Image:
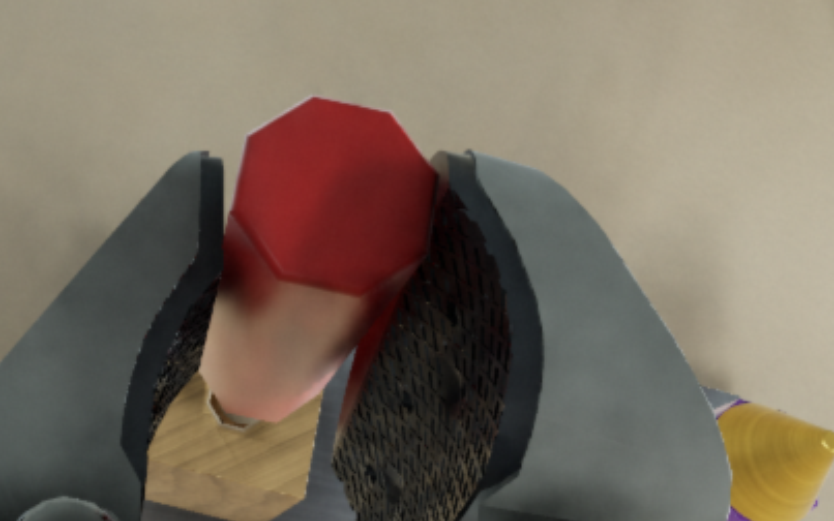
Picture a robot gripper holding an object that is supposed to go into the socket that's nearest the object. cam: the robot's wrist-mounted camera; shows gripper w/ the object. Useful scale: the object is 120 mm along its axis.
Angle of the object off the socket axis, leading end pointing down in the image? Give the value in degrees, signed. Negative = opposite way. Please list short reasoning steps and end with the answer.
Leading end at (243, 399)
50 mm back along its center line: (268, 344)
If it were straight, that would be at (319, 316)
The difference has a component of 30.5 px down in the image
At about 6.87 px/mm, that's 30.5 / 6.87 = 4.4 mm
Its upper end leans asin(4.4 / 50) = 5° that way, so its leading end points up in the image
Answer: -5
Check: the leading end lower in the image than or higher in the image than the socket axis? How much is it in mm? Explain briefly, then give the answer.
Leading end at (243, 399), socket at (240, 396)
Gap along the axis ≈ 5.0 mm
Pushed straight in, it lands at (237, 406)
Its miss has a component of 10.3 px down in the image
Scale that way ≈ 5.51 px/mm
Offset = 10.3 / 5.51 = 1.9 mm
Answer: Lower, 1.9 mm
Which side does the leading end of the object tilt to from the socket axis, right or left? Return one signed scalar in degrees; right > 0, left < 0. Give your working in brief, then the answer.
Leading end at (243, 399)
50 mm back along its center line: (268, 344)
If it were straight, that would be at (319, 316)
The difference has a component of 50.8 px left
At about 6.87 px/mm, that's 50.8 / 6.87 = 7.4 mm
Its upper end leans asin(7.4 / 50) = 9° that way, so its leading end points right
Answer: 9
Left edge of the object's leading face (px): (219, 399)
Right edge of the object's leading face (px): (267, 400)
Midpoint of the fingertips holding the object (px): (308, 169)
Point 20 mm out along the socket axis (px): (266, 367)
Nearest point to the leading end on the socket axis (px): (246, 389)
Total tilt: 10°
